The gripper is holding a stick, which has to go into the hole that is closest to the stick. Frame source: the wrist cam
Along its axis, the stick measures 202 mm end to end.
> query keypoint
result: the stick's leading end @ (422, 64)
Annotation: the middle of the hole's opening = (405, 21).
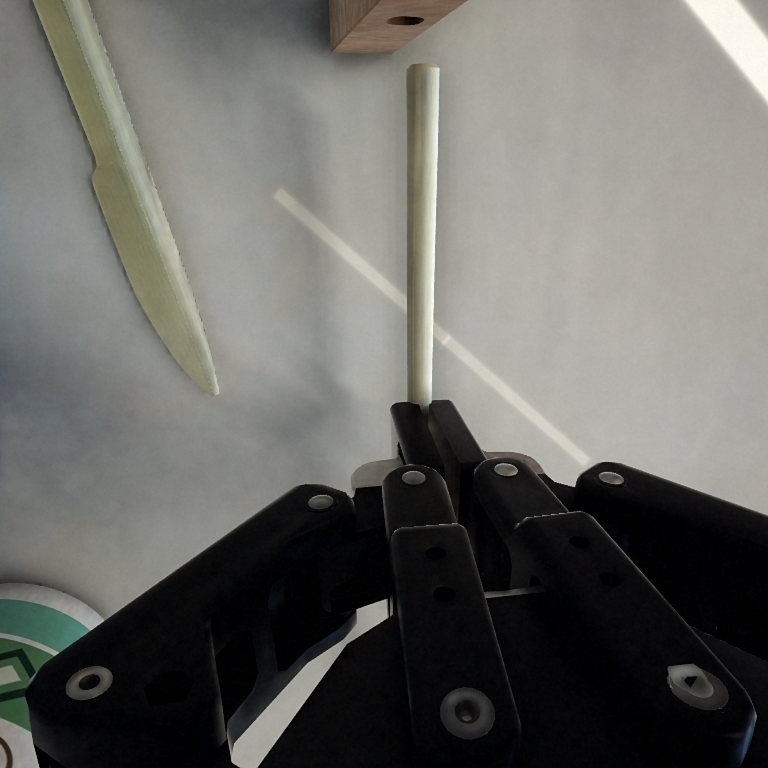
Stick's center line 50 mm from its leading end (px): (422, 297)
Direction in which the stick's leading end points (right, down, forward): [-0.02, -0.94, -0.35]
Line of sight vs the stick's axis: 85 degrees
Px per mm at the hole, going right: 4.9
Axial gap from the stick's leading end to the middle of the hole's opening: 8 mm
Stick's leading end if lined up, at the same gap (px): (405, 62)
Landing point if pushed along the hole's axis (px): (422, 24)
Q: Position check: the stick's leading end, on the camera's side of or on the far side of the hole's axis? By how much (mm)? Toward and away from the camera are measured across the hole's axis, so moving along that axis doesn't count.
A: Far side, 4 mm
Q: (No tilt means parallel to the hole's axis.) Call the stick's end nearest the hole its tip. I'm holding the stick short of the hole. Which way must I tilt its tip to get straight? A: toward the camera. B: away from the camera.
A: B
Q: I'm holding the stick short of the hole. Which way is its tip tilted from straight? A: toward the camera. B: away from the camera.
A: A
